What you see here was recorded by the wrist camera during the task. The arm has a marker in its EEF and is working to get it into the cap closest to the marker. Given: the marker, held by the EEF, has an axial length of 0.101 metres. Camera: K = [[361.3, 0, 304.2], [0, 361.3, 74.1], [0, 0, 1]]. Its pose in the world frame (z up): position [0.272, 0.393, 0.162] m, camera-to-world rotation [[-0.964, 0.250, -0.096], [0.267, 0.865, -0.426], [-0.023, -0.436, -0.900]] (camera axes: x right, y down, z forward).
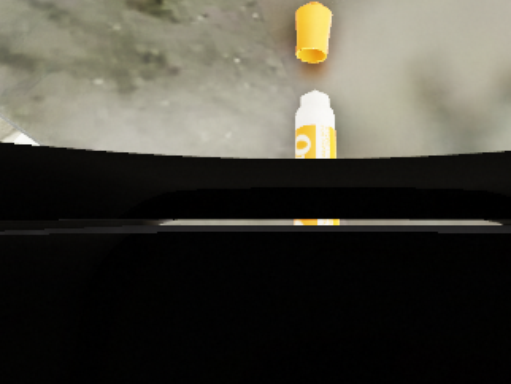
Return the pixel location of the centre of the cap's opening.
[311, 55]
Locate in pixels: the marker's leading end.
[314, 90]
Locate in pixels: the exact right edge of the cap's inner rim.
[325, 56]
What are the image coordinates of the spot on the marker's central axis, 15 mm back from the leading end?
[315, 121]
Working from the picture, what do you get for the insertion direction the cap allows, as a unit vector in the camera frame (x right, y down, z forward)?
[0.06, -0.90, 0.43]
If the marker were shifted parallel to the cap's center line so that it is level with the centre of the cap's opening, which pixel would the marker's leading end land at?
[316, 52]
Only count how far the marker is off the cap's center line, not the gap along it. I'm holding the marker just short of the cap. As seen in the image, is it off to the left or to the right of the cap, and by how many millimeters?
To the right, 2.4 mm
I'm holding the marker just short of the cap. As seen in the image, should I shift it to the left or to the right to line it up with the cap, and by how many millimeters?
To the left, 2.4 mm
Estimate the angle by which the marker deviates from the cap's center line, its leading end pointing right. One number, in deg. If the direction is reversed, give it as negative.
-3.5
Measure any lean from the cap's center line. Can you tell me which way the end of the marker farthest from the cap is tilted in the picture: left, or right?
Right
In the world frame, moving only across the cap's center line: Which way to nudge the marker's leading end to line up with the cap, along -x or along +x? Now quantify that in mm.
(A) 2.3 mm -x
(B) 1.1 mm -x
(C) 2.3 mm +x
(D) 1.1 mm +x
C
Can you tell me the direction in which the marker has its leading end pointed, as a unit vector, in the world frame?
[-0.26, -0.96, -0.08]
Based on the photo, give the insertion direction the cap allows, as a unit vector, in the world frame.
[-0.32, -0.95, 0.00]
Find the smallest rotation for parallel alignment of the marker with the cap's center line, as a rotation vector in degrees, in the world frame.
[-4, 1, -4]
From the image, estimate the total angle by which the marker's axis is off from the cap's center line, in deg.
5.9°
